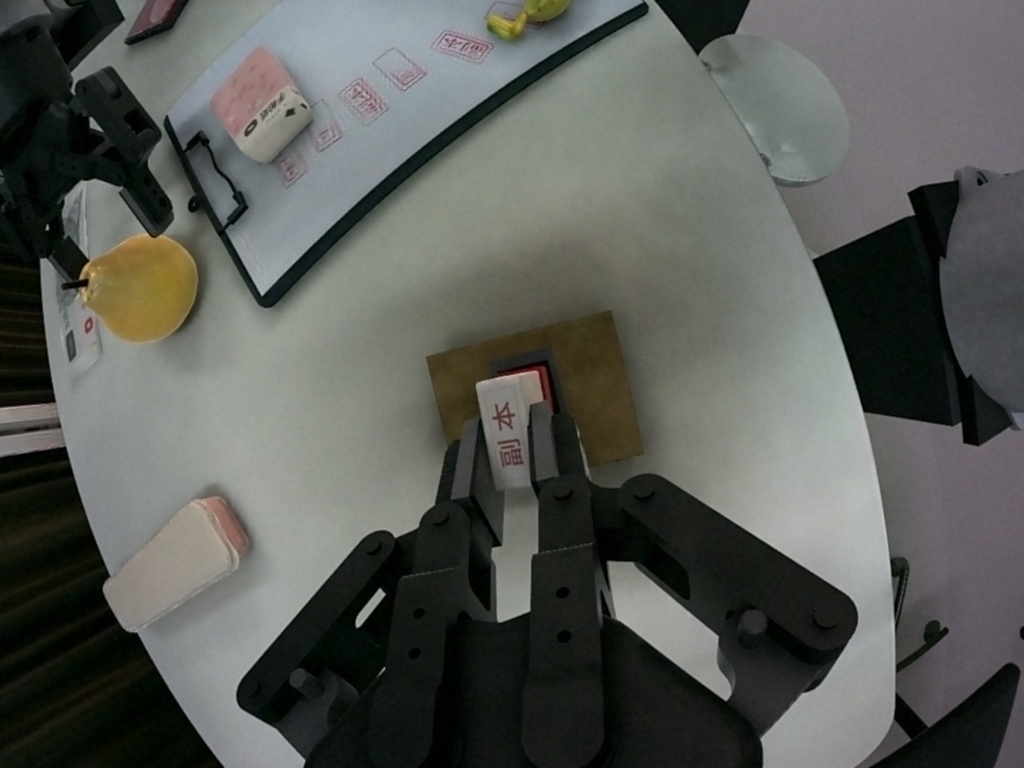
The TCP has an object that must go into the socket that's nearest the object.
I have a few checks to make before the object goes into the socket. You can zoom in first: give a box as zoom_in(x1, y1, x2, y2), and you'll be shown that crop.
zoom_in(410, 270, 630, 490)
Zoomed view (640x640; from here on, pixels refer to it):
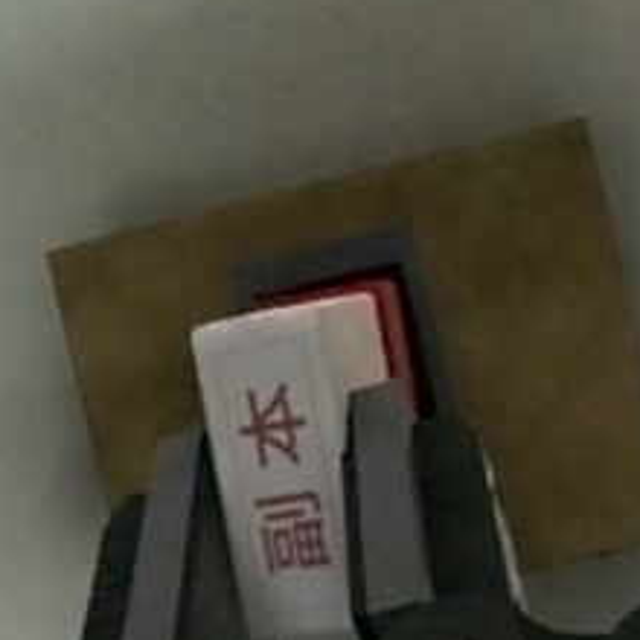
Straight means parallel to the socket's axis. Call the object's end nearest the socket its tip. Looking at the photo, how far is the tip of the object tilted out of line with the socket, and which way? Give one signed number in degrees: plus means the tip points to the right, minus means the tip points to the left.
2°
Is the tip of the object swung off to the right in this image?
Yes.
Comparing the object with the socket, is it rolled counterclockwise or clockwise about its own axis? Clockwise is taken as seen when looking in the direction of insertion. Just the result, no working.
clockwise
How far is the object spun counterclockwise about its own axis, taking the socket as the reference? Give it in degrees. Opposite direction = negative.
-3
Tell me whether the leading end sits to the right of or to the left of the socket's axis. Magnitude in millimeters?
right, 0.1 mm
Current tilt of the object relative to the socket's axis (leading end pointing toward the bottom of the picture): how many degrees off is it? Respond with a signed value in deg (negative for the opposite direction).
0
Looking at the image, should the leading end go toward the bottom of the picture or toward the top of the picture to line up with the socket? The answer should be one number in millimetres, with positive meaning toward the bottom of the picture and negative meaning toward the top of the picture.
0.3
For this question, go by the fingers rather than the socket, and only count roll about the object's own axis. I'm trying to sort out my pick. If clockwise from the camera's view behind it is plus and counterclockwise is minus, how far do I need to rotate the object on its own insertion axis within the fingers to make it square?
-5°
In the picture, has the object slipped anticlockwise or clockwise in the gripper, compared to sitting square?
clockwise
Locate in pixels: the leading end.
[356, 415]
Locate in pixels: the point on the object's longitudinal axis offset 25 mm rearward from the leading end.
[333, 434]
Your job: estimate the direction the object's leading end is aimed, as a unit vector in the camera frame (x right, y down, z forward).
[0.16, -0.04, 0.99]
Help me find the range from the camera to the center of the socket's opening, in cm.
20.2 cm
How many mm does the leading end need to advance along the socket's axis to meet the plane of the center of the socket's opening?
Unclear from nearly end-on: roughly 0 to 15 mm. A side view would settle it.
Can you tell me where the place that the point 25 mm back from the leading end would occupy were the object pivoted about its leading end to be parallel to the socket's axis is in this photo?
[340, 433]
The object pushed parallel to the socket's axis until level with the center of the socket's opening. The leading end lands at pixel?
[359, 411]
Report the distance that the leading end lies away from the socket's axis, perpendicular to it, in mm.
0.3 mm
